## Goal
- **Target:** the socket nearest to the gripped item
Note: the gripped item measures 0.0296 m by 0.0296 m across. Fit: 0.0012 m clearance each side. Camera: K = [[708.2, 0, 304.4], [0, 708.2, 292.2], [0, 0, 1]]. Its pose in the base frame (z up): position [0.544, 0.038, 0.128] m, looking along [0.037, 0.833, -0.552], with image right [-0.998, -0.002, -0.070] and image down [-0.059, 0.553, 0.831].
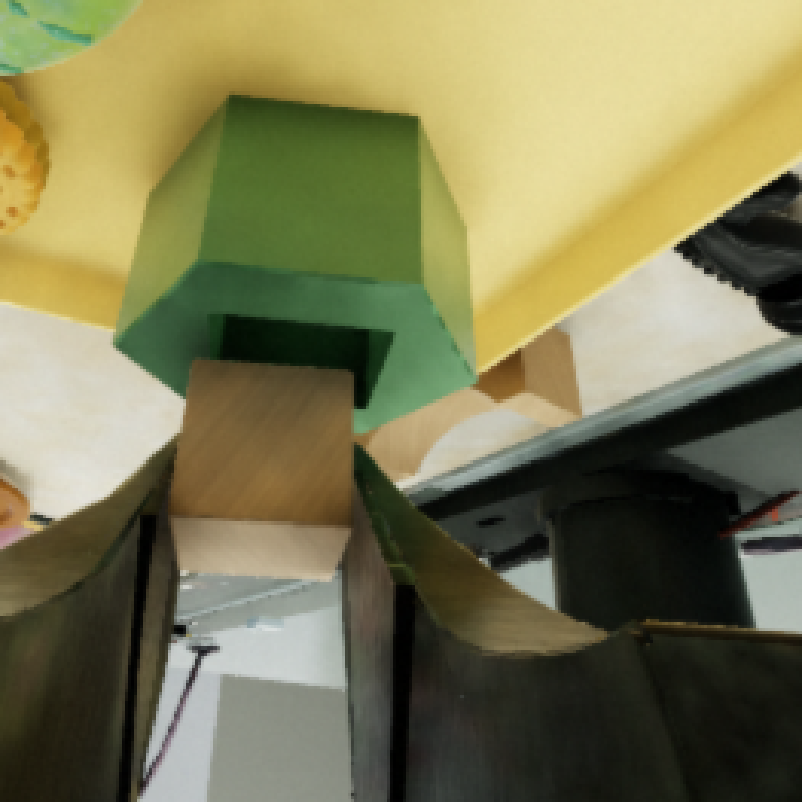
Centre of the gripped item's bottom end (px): (269, 402)
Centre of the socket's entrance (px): (295, 365)
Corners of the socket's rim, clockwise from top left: (208, 312), (396, 332), (366, 409), (212, 393)
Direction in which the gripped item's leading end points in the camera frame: [0.04, -0.78, 0.62]
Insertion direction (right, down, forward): [0.07, -0.83, 0.55]
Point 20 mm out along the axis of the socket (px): (286, 469)
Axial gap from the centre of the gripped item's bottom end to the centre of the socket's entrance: 2.7 mm
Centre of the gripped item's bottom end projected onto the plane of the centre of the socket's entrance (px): (271, 389)
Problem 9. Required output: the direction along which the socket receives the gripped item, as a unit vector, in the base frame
[0.00, 0.00, -1.00]
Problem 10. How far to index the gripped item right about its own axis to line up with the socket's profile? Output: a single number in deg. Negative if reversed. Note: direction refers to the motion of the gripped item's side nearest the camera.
1
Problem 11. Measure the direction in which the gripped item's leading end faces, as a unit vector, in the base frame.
[0.03, 0.08, -1.00]
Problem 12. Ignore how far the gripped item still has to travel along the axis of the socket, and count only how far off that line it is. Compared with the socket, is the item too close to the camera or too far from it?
Too far
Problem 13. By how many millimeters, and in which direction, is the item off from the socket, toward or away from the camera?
11.2 mm away from the camera
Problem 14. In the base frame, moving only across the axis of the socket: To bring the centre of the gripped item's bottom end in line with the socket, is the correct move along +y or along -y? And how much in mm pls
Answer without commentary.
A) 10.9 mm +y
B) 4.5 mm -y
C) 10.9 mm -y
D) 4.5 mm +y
C
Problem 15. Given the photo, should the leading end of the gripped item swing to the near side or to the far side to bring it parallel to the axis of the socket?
Near side
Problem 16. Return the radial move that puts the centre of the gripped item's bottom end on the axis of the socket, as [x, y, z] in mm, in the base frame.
[-5.0, -10.9, 0.0]
